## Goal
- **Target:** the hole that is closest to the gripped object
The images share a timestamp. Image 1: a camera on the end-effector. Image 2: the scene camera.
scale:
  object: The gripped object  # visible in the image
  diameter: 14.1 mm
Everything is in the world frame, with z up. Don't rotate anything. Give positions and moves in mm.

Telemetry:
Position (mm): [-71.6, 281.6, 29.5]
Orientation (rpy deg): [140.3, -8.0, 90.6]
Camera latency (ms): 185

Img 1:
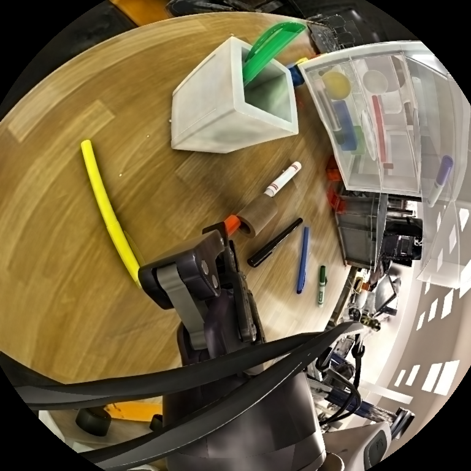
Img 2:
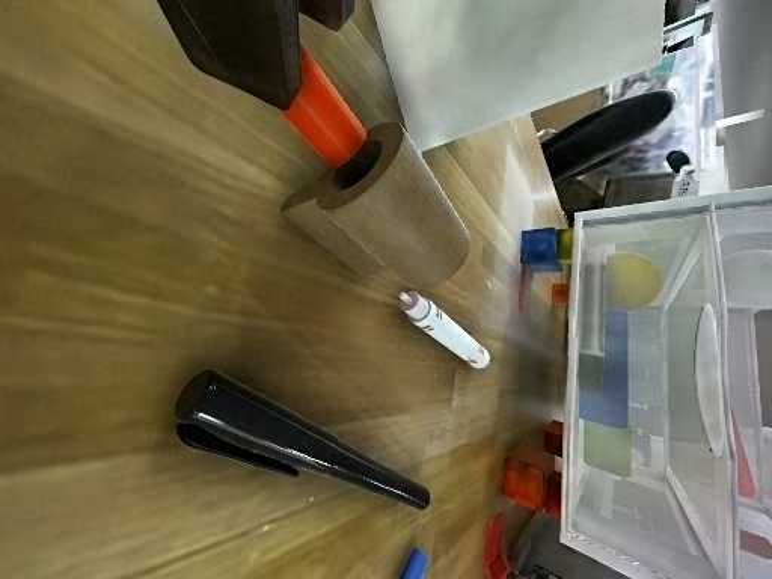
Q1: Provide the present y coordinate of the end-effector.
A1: 281.6
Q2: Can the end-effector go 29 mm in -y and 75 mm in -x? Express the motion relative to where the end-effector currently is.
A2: [-75.0, -29.0, 0.0]
